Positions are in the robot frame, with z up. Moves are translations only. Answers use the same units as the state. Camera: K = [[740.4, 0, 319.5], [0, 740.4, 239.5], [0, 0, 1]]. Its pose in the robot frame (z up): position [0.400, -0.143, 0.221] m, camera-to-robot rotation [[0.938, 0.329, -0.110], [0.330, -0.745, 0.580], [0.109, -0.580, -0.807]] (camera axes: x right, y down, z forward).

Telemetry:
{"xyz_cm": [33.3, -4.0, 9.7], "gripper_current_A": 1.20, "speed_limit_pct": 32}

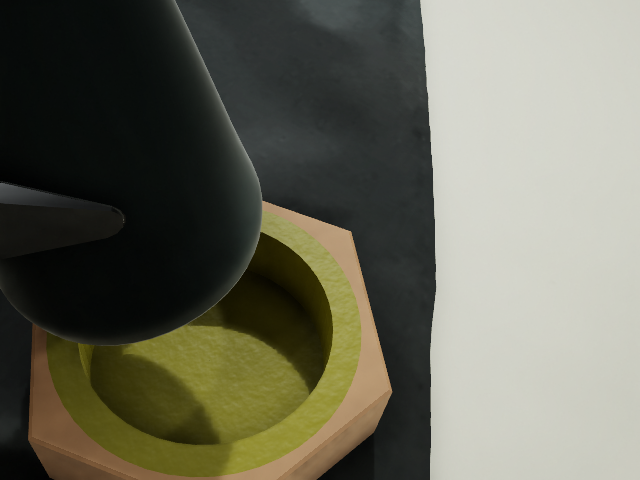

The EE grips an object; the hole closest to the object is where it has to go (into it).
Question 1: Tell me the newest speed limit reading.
32%
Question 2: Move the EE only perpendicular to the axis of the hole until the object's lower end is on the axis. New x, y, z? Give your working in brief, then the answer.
Now at [33.3, -4.0, 9.7]
Move by [2.1, -0.4, 0.0]
x: 33.3 + 2.1 = 35.4
y: -4.0 - 0.4 = -4.4
z: 9.7 + 0.0 = 9.7
=> [35.4, -4.4, 9.7]
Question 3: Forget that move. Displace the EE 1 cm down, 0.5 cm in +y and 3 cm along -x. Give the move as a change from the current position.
[-3.0, 0.5, -1.0]
